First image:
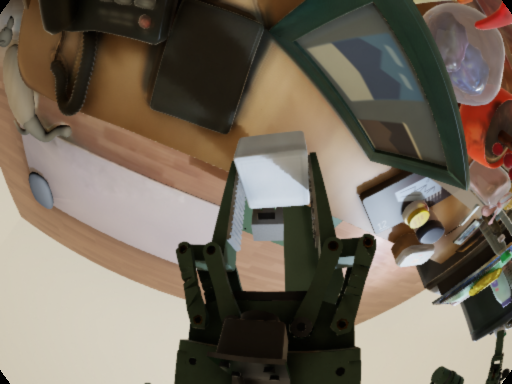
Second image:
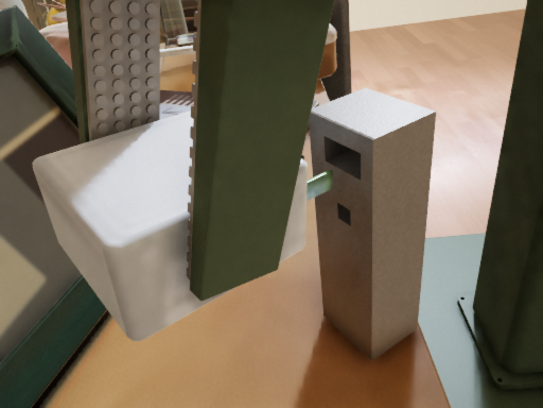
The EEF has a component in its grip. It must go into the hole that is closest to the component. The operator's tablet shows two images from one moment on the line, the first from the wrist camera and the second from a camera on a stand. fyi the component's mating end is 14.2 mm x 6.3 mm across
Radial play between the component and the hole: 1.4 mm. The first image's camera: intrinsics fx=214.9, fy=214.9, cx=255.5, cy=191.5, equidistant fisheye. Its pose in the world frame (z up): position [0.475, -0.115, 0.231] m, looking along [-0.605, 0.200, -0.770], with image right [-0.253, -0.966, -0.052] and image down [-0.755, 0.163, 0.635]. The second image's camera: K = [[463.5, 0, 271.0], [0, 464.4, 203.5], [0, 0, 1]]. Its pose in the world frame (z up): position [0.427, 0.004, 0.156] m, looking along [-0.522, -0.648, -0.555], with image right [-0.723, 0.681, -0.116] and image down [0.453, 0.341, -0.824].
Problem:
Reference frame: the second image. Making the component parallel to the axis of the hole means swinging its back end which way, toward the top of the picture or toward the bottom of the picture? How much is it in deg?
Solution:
0 degrees

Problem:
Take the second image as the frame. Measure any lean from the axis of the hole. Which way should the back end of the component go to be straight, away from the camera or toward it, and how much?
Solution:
Away from the camera, 8 degrees.

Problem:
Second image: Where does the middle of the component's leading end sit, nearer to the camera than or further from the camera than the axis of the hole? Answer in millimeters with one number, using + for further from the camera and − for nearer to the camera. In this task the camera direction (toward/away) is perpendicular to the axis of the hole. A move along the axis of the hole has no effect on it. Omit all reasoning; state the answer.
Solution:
+3.8

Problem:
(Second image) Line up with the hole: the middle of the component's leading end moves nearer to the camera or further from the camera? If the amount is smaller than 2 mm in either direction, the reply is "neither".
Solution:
Nearer

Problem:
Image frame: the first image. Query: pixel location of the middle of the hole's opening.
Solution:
(266, 215)

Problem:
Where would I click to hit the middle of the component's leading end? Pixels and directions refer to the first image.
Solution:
(268, 208)

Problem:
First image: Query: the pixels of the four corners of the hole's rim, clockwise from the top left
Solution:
(257, 212), (274, 212), (274, 219), (257, 219)

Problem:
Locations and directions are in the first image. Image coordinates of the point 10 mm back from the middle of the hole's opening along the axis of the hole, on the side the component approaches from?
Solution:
(265, 208)

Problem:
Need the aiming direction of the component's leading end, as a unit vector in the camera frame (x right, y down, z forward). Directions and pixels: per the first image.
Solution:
[0.20, 0.71, 0.67]

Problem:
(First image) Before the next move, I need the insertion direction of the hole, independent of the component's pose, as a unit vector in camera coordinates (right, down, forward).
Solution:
[0.09, 0.77, 0.63]

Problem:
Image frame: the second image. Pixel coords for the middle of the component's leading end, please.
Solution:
(316, 171)

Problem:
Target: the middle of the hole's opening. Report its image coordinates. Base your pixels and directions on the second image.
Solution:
(342, 157)

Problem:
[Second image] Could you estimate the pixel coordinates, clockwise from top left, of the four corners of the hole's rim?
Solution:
(323, 135), (360, 153), (361, 180), (325, 160)

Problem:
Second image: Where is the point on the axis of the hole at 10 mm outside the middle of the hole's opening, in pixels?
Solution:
(316, 169)

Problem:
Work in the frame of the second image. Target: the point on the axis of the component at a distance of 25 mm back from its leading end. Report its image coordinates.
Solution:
(253, 200)

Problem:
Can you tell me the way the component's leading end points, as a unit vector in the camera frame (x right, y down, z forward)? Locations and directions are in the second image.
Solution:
[0.77, -0.37, 0.52]

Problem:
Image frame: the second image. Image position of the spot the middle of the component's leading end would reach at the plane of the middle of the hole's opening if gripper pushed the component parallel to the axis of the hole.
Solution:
(336, 162)

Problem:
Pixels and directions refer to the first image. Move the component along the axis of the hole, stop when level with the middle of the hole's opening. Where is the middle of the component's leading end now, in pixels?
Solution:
(268, 213)
